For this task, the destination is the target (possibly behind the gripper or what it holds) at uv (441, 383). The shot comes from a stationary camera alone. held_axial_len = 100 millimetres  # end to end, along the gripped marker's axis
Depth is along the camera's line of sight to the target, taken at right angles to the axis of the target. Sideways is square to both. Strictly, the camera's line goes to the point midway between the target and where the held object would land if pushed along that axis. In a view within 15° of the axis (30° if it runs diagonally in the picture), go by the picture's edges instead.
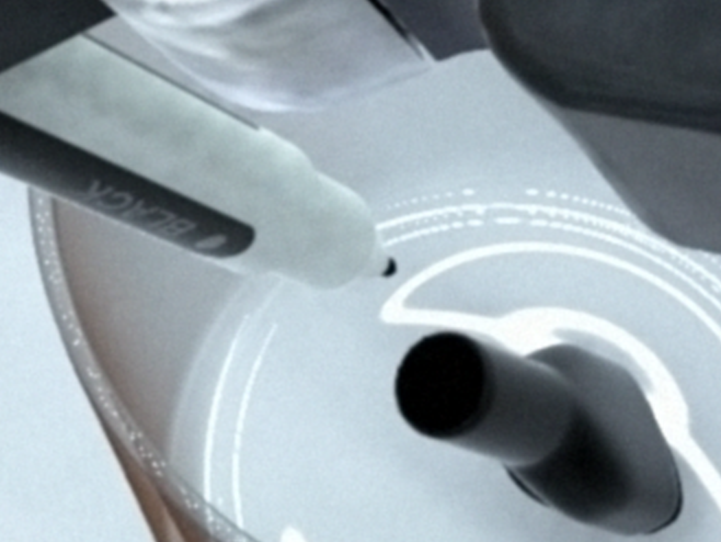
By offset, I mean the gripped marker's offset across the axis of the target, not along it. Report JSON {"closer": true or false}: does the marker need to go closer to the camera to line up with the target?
{"closer": false}

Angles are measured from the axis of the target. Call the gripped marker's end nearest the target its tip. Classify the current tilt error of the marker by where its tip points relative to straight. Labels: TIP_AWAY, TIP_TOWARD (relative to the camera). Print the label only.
TIP_AWAY

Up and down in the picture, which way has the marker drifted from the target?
Up

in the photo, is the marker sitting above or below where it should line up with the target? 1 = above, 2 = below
1

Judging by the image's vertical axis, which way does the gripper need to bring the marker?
Down
